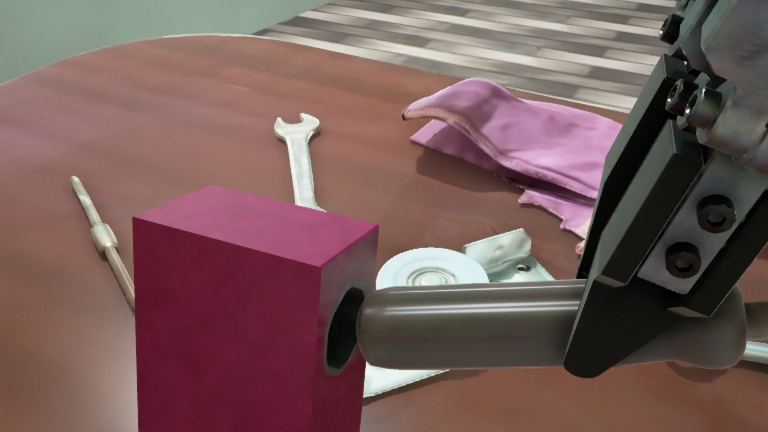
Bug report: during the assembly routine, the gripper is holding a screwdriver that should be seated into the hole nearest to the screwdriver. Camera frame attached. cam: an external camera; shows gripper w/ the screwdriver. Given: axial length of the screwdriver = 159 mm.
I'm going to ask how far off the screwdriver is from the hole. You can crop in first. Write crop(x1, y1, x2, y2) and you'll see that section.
crop(250, 32, 650, 432)
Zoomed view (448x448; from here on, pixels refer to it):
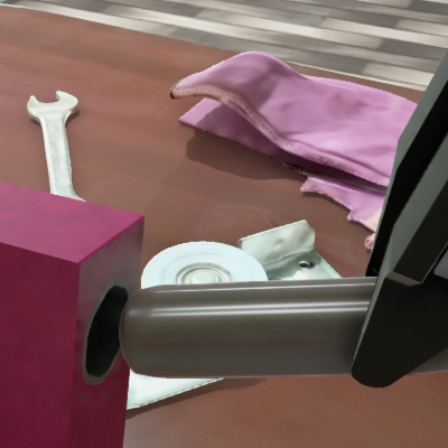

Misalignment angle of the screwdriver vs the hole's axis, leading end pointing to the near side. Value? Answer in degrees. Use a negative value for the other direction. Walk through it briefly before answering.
If it were straight, the screwdriver would be seen about 71° from end-on
It's seen about 67° from end-on
Its back end leans 71 - 67 = 4° to the near side, so its leading end points to the far side
So: -4

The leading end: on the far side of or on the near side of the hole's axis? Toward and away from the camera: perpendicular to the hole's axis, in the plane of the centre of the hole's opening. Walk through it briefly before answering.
Leading end at (128, 333), hole at (108, 331)
Gap along the axis ≈ 6.1 mm
Pushed straight in, it lands at (103, 325)
Its miss has a component of 5.9 px to the near side
Scale that way ≈ 1.59 px/mm
Offset = 5.9 / 1.59 = 3.7 mm
So: Near side

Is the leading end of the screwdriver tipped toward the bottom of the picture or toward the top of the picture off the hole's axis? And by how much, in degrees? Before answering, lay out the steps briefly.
Leading end at (128, 333)
30 mm back along its center line: (261, 329)
If it were straight, that would be at (259, 371)
The difference has a component of 41.0 px toward the top of the picture
At about 4.86 px/mm, that's 41.0 / 4.86 = 8.4 mm
Its back end leans asin(8.4 / 30) = 16° that way, so its leading end points toward the bottom of the picture
So: Down, 16 deg

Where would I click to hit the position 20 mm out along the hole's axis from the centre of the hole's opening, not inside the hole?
(190, 356)

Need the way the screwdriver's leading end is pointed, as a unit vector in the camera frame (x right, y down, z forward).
[-0.93, 0.08, 0.35]
